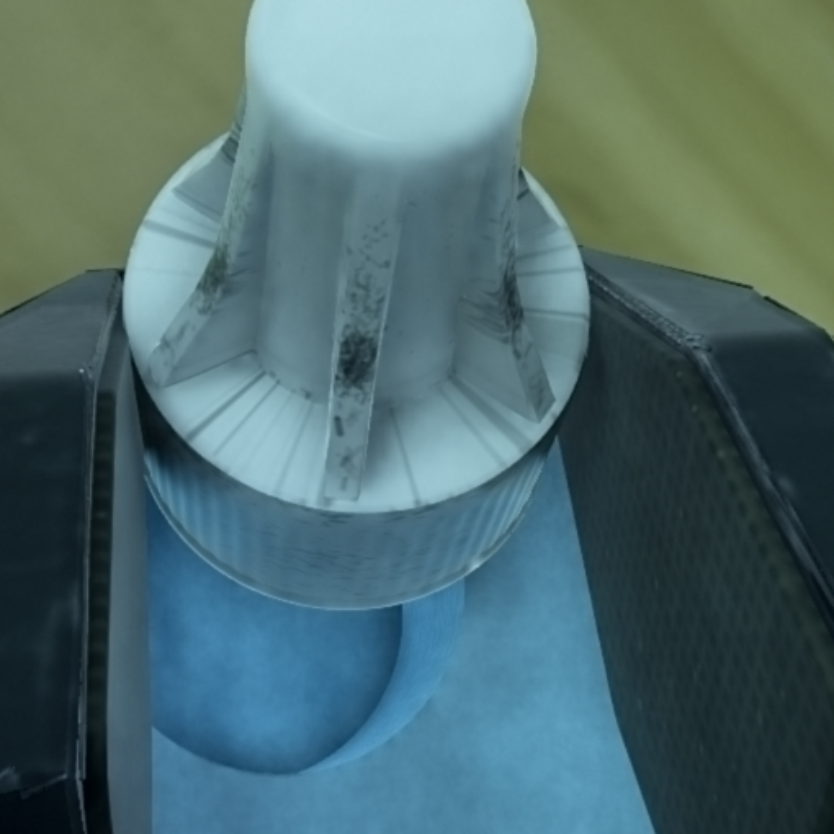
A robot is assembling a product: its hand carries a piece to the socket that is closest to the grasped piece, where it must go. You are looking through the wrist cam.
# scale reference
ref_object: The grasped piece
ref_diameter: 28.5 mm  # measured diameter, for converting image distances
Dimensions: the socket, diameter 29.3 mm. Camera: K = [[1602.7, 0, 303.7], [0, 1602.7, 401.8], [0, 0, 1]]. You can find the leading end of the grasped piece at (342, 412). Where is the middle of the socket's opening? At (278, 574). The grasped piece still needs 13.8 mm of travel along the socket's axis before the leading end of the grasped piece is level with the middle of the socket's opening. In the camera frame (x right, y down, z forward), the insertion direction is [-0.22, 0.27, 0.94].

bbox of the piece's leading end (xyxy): [134, 232, 547, 611]
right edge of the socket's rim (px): (464, 581)
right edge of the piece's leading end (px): (547, 408)
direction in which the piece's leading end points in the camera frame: [-0.03, 0.41, 0.91]
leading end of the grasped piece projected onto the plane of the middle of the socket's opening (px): (298, 458)
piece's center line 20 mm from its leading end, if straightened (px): (427, 321)
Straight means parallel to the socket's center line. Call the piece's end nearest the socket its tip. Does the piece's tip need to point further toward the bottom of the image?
No
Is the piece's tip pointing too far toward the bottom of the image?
Yes
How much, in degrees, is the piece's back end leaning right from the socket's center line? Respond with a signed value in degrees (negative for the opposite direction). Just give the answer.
-11
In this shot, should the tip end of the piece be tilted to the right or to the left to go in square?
It should be tilted to the left.
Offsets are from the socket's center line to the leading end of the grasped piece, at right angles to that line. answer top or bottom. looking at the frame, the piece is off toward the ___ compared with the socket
top
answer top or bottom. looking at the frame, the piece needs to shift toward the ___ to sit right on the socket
bottom
